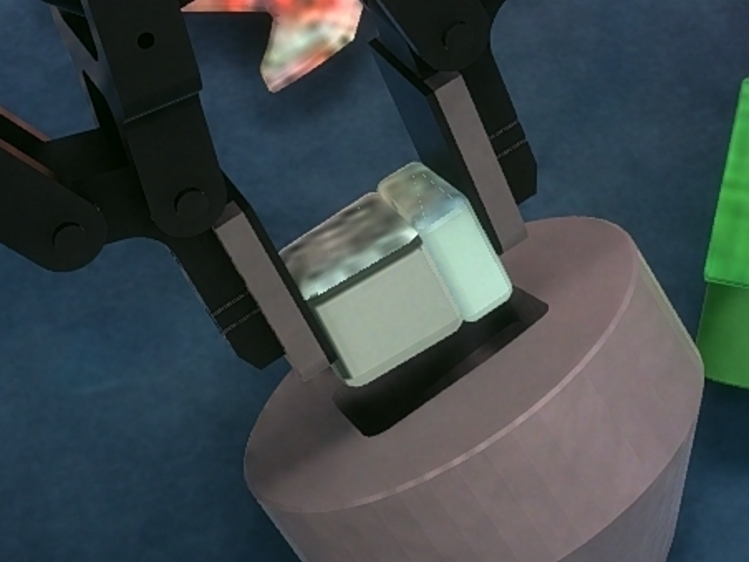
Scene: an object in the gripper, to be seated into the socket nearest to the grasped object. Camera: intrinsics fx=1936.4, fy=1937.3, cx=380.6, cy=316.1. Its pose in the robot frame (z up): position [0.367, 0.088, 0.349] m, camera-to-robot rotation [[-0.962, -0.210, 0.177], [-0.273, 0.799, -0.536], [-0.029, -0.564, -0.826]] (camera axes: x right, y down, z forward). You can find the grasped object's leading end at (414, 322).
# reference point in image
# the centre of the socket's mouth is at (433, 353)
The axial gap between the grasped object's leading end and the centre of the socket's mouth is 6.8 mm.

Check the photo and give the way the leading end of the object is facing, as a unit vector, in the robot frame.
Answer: [-0.51, 0.26, -0.82]
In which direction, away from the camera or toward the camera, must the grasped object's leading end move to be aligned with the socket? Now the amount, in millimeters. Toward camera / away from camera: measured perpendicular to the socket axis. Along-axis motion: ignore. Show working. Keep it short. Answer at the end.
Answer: Leading end at (414, 322), socket at (433, 353)
Gap along the axis ≈ 6.8 mm
Pushed straight in, it lands at (434, 353)
Its miss has a component of 0.1 px away from the camera
Scale that way ≈ 2.35 px/mm
Offset = 0.1 / 2.35 = 0.0 mm
So: 0.0 mm
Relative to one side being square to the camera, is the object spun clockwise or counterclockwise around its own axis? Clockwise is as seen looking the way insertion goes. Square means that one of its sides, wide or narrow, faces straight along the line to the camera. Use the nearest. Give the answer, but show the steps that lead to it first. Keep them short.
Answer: Across its leading end, its midline runs from (335, 372) to (493, 273)
Square to the camera, that would run from (332, 368) to (496, 276)
So it's rolled about 7° counterclockwise
So: Counterclockwise
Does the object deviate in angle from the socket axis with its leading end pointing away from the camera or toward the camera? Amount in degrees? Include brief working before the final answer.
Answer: Leading end at (414, 322)
20 mm back along its center line: (362, 229)
If it were straight, that would be at (354, 230)
The difference has a component of 3.3 px toward the camera
At about 2.01 px/mm, that's 3.3 / 2.01 = 1.6 mm
Its back end leans asin(1.6 / 20) = 5° that way, so its leading end points away from the camera
So: Away, 5 degrees
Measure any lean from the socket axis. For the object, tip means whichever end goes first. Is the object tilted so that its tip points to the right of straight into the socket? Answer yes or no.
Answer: no
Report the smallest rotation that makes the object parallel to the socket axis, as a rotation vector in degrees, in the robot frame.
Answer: [2, 6, 1]
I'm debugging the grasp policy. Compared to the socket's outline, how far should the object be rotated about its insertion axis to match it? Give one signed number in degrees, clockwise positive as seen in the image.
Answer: -4°
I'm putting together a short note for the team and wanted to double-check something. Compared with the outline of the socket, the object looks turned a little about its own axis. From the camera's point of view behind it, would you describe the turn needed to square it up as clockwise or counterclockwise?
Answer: Counterclockwise
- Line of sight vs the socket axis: 66 degrees
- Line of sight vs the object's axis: 63 degrees
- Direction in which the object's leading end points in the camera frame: [0.44, 0.78, 0.45]
